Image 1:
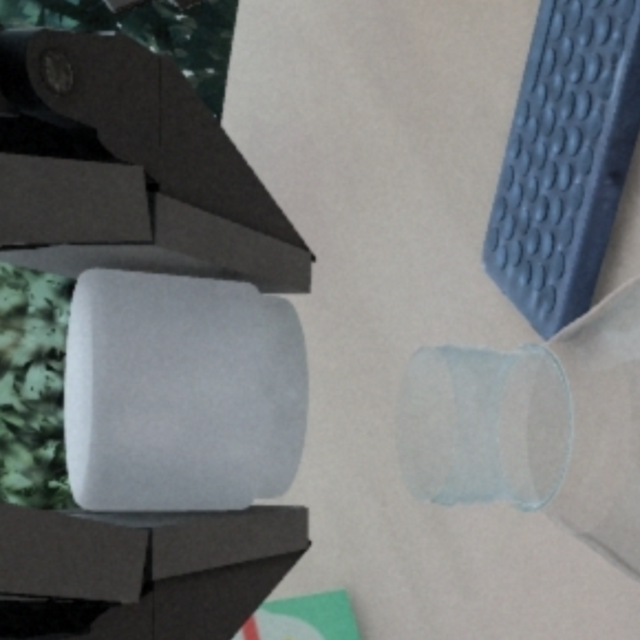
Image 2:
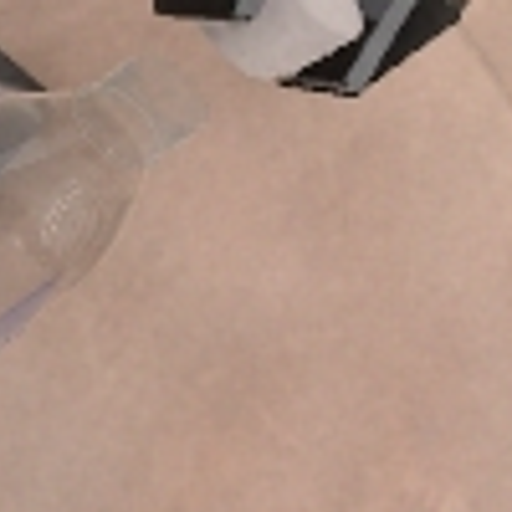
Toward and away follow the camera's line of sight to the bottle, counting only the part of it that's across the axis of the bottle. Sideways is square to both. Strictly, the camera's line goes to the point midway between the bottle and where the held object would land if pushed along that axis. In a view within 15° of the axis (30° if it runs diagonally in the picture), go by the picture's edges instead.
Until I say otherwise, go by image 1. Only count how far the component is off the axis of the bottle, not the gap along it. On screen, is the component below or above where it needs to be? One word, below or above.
above
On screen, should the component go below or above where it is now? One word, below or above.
below
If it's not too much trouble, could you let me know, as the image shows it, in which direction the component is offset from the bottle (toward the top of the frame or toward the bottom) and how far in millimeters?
Toward the top of the frame, 3.3 mm
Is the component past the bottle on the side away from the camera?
No
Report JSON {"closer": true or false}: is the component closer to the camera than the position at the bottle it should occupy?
{"closer": true}
